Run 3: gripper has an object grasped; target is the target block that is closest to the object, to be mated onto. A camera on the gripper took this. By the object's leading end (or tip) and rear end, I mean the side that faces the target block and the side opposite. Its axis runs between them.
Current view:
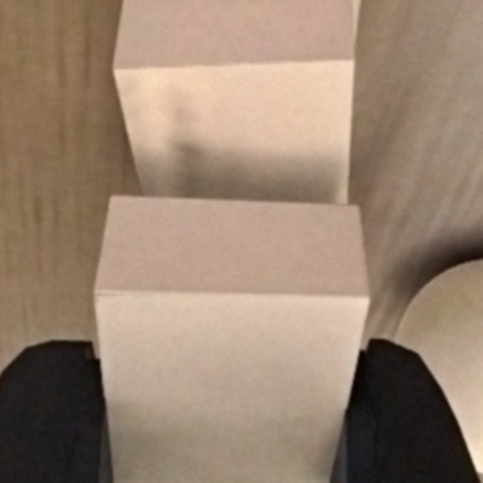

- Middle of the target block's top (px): [246, 213]
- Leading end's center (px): [227, 350]
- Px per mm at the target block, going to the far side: 4.1
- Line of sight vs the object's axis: 55°
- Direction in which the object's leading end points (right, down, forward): [-0.01, -0.66, 0.75]
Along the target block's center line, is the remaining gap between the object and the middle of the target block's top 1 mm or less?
No
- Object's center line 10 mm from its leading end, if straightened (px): [226, 420]
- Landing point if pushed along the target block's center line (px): [227, 264]
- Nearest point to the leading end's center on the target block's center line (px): [246, 303]
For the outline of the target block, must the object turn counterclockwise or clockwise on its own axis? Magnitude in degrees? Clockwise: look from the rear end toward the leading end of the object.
Counterclockwise, 6°
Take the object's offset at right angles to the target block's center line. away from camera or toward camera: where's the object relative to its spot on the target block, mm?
away from camera, 13 mm
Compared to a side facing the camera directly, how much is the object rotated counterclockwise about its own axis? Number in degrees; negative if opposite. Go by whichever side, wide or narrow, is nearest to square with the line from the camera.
-1
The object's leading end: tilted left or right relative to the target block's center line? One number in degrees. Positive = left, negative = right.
0
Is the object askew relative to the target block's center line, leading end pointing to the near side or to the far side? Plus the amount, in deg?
Far side, 8°
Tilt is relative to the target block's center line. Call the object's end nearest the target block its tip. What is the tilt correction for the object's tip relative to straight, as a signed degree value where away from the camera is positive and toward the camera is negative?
-8°
